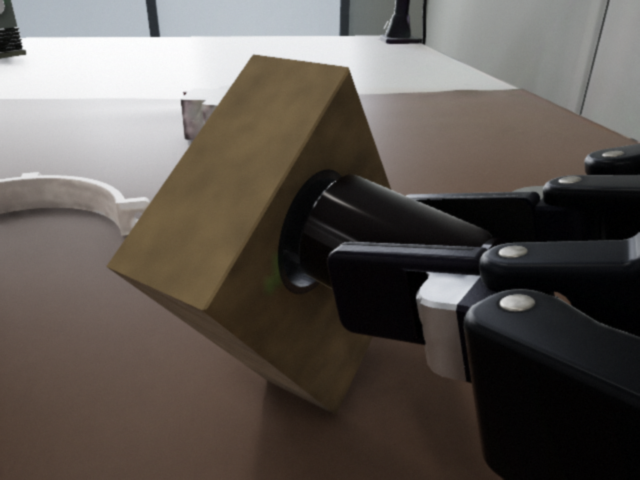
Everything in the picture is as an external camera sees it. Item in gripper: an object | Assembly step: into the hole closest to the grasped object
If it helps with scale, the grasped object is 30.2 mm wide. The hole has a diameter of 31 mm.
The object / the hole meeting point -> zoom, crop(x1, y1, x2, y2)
crop(240, 100, 470, 330)
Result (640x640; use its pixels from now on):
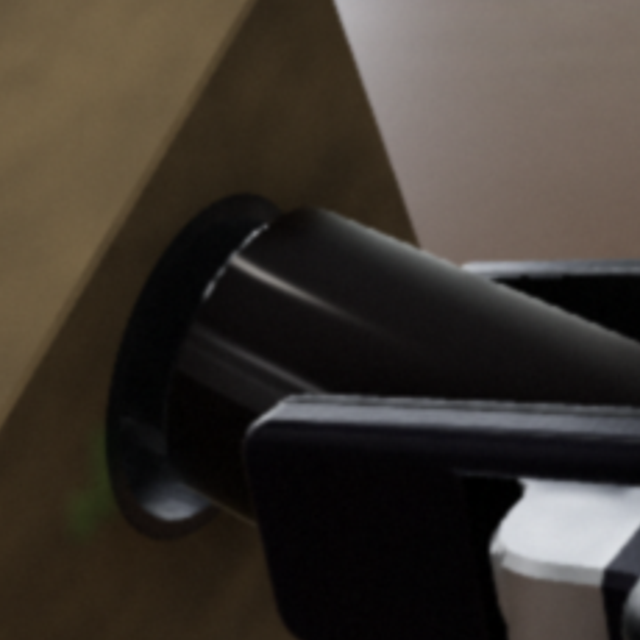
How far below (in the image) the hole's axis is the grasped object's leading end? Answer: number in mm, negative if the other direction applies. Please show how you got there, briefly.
Leading end at x=254, y=348, hole at x=213, y=370
Gap along the axis ≈ 3.3 mm
Pushed straight in, it lands at x=226, y=340
Its miss has a component of 32.2 px up in the image
Scale that way ≈ 10.13 px/mm
Offset = 32.2 / 10.13 = 3.2 mm
Answer: -3.2
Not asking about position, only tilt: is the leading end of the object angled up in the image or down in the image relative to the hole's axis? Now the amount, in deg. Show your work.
Leading end at x=254, y=348
10 mm back along its center line: x=339, y=390
If it were straight, that would be at x=344, y=376
The difference has a component of 15.0 px down in the image
At about 10.56 px/mm, that's 15.0 / 10.56 = 1.4 mm
Its rear end leans asin(1.4 / 10) = 8° that way, so its leading end points up in the image
Answer: 8° up
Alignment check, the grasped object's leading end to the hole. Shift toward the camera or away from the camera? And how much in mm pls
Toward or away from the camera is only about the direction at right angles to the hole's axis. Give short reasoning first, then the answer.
Leading end at x=254, y=348, hole at x=213, y=370
Gap along the axis ≈ 3.3 mm
Pushed straight in, it lands at x=226, y=340
Its miss has a component of 3.8 px away from the camera
Scale that way ≈ 4.89 px/mm
Offset = 3.8 / 4.89 = 0.8 mm
Answer: 0.8 mm toward
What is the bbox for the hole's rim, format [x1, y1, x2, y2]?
[120, 216, 294, 519]
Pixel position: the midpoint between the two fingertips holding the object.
x=370, y=443
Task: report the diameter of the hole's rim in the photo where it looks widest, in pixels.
315
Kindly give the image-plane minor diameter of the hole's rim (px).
153
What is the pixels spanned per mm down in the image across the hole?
10.2
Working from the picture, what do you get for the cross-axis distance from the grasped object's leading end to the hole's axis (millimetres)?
3.3
